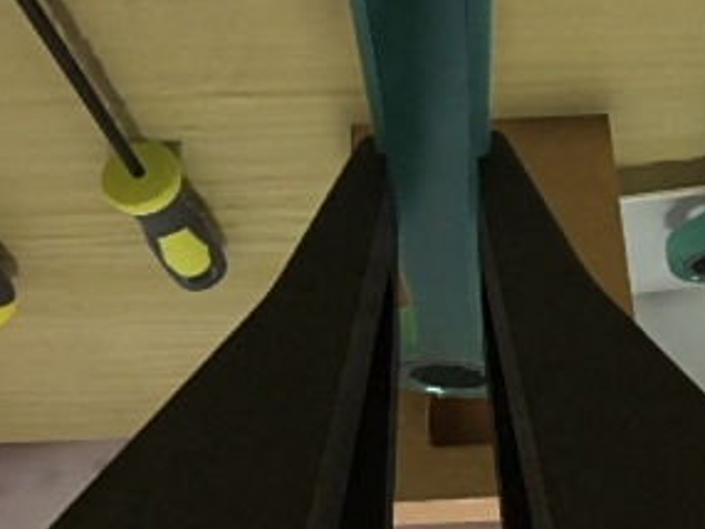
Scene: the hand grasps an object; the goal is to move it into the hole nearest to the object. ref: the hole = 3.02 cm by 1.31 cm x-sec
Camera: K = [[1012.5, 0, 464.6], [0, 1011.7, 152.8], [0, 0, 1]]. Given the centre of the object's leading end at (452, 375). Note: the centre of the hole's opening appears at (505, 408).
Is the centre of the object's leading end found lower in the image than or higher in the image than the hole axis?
Higher
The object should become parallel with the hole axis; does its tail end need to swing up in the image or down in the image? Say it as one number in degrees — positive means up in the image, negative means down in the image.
0
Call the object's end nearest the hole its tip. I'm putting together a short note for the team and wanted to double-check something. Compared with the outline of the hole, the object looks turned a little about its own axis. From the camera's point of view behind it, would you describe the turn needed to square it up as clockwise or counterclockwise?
Counterclockwise
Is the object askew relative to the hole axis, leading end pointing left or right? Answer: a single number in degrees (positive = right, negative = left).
0
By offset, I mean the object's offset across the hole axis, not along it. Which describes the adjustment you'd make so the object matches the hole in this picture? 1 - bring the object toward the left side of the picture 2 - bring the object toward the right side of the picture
2
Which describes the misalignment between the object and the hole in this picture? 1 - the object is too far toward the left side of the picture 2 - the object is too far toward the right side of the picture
1
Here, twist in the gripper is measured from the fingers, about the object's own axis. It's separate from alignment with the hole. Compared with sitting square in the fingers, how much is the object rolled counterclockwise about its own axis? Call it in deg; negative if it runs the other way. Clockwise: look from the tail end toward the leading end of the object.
-8
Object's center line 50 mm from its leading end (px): (444, 272)
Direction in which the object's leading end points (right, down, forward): [0.01, 0.48, 0.88]
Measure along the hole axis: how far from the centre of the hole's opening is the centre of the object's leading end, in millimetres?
Unclear when looking along the axis: probably 5 to 26 mm. A side view would settle it.
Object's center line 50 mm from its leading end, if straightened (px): (445, 273)
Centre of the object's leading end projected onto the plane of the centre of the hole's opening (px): (453, 390)
